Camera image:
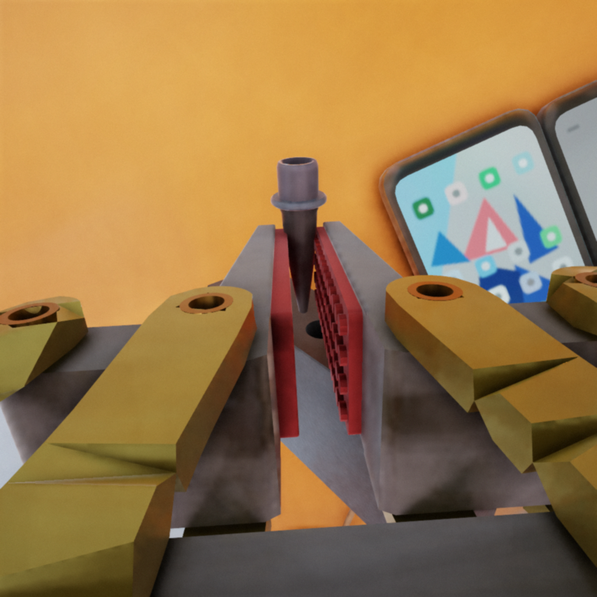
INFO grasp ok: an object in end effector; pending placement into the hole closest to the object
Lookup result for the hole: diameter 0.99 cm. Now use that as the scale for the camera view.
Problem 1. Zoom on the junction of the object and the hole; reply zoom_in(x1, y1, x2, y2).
zoom_in(190, 180, 390, 380)
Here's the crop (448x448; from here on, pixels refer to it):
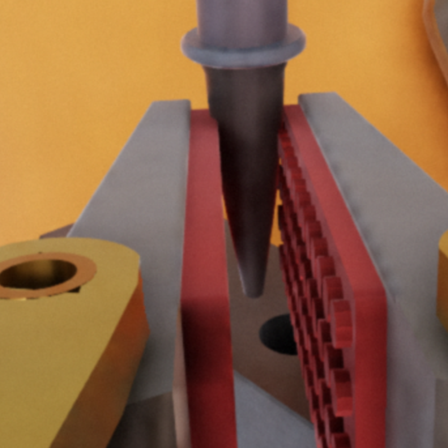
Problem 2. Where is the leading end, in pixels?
[253, 295]
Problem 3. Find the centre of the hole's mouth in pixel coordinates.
[295, 333]
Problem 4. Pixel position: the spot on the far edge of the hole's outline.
[294, 313]
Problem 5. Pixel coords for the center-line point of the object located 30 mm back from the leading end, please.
[244, 66]
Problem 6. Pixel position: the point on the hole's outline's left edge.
[258, 333]
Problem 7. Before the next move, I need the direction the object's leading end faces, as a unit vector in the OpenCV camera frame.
[0.04, 0.86, 0.51]
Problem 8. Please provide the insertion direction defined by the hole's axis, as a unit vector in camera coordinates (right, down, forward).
[0.03, 0.86, 0.51]
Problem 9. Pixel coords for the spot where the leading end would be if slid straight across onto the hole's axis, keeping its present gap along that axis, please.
[295, 278]
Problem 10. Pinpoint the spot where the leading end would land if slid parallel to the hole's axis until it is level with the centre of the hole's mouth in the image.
[255, 351]
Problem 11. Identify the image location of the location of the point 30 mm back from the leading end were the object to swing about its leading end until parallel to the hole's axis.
[248, 65]
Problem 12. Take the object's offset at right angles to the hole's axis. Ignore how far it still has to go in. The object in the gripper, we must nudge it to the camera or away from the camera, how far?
Away from the camera, 4.0 mm.
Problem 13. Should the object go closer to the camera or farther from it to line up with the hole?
Farther
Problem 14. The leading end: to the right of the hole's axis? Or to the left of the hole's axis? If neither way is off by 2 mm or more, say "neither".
left
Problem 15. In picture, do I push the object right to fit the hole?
Yes
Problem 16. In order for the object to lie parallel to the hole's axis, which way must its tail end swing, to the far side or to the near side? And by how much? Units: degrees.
0°
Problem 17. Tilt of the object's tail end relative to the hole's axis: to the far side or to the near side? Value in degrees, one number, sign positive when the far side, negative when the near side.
0
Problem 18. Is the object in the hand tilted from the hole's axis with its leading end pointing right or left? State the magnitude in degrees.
right, 1°
